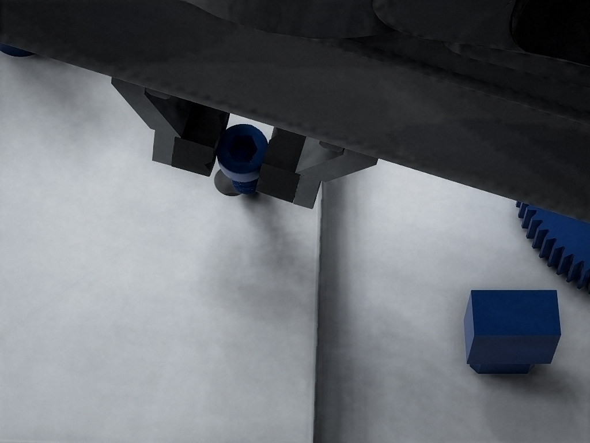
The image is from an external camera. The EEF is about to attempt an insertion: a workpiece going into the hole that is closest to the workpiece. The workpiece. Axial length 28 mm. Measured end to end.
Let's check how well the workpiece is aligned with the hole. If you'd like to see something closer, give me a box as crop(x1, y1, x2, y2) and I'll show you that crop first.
crop(190, 80, 340, 230)
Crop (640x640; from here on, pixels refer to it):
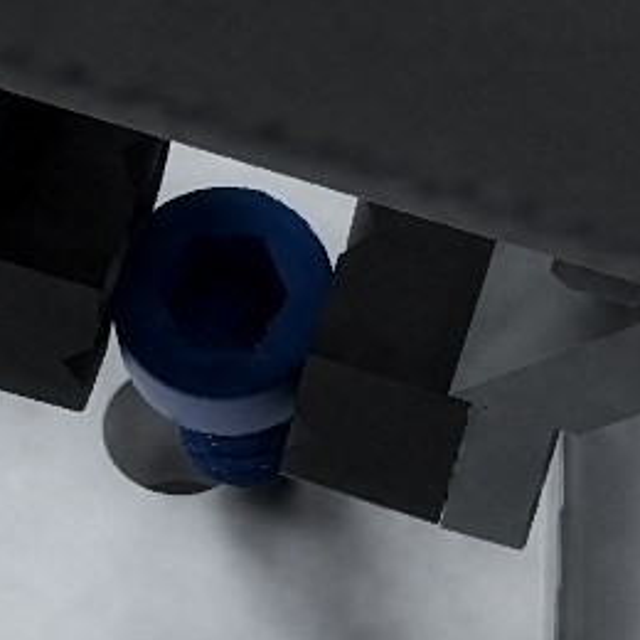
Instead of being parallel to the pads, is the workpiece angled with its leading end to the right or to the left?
Right
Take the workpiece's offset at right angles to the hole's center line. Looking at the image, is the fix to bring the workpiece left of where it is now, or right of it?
The fix is to bring it left.
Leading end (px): (247,422)
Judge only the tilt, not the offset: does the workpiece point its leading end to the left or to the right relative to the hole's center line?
Right
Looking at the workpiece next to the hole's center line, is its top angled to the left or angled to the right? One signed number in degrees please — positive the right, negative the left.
-3.2
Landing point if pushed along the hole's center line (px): (246,448)
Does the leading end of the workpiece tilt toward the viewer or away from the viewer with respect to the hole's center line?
Away
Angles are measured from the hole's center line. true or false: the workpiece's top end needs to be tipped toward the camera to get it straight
false
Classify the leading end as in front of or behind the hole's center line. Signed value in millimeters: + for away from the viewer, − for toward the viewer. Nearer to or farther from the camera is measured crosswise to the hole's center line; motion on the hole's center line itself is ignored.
-1.4
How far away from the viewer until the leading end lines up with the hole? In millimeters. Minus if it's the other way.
1.4
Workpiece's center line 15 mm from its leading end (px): (234,355)
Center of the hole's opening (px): (179,428)
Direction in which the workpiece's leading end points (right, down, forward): [0.03, 0.24, 0.97]
